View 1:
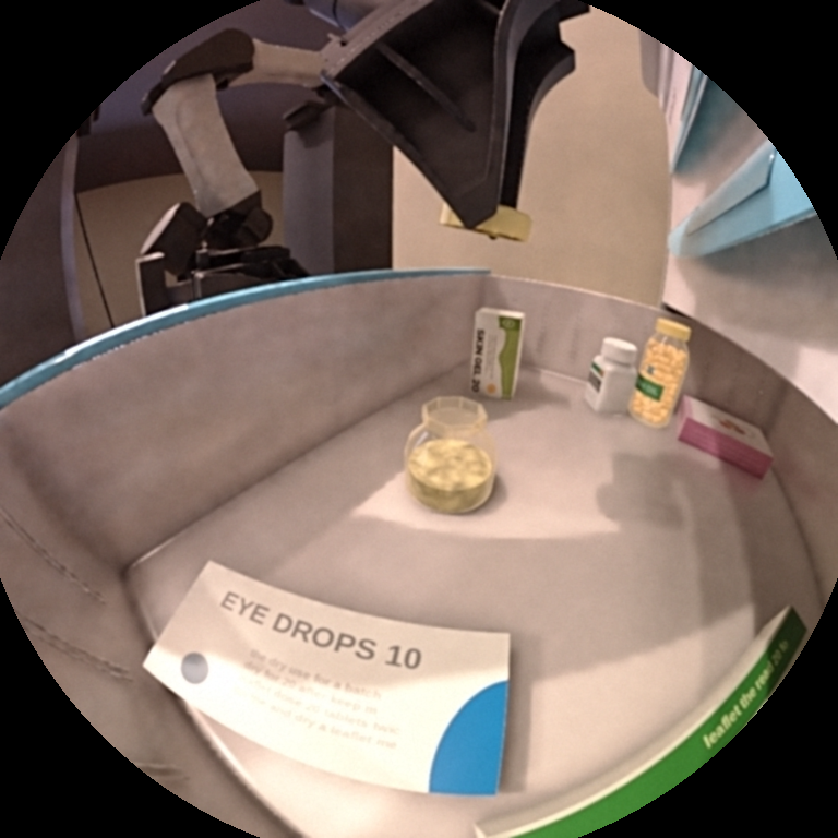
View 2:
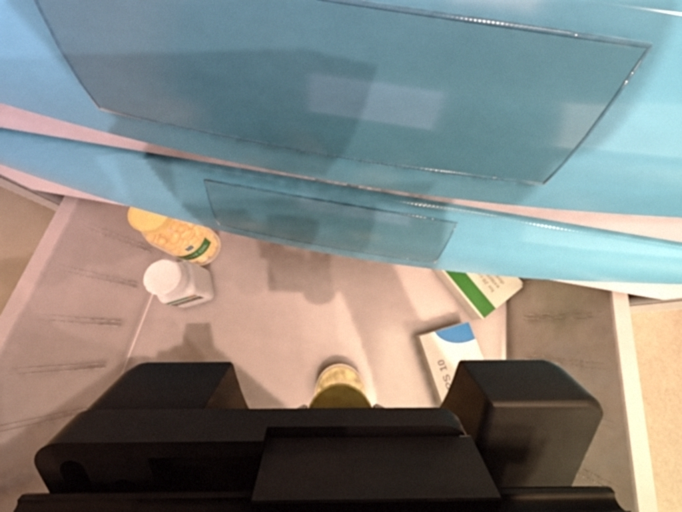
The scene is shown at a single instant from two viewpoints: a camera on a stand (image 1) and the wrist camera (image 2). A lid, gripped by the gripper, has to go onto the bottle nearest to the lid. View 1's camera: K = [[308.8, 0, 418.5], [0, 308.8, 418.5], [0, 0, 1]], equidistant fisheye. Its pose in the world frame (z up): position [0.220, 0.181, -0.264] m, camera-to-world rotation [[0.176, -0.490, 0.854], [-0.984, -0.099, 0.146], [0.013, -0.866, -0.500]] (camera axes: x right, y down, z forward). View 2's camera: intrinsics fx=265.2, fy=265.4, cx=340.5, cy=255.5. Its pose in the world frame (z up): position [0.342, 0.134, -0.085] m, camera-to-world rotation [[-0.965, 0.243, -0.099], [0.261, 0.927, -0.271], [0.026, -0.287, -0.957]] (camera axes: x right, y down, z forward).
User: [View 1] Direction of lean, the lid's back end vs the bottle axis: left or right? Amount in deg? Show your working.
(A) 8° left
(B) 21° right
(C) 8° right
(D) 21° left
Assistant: Leading end at [483, 232]
10 mm back along its center line: [488, 209]
If it were straight, that would be at [484, 208]
The difference has a component of 3.5 px right
At about 2.55 px/mm, that's 3.5 / 2.55 = 1.4 mm
Its back end leans asin(1.4 / 10) = 8° that way, so its leading end points left
=> C
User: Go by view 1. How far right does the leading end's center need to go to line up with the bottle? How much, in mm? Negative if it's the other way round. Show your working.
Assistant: Leading end at [483, 232], bottle at [454, 410]
Gap along the axis ≈ 80.8 mm
Pushed straight on, it lands at [470, 411]
Its miss has a component of 16.0 px right
Scale that way ≈ 2.11 px/mm
Offset = 16.0 / 2.11 = 7.6 mm
=> -7.6
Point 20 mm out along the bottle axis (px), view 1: [457, 371]
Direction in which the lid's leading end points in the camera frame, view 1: [-0.14, 0.83, 0.54]
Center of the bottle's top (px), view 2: [341, 400]
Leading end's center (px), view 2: [340, 419]
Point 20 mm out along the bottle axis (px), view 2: [341, 406]
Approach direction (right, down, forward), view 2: [-0.03, 0.29, 0.96]
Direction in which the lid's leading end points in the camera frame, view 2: [-0.02, 0.42, 0.91]
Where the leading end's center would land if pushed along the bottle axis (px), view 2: [337, 390]
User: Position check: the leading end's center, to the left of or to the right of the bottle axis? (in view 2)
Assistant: Left
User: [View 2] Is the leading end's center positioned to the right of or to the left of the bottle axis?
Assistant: Left
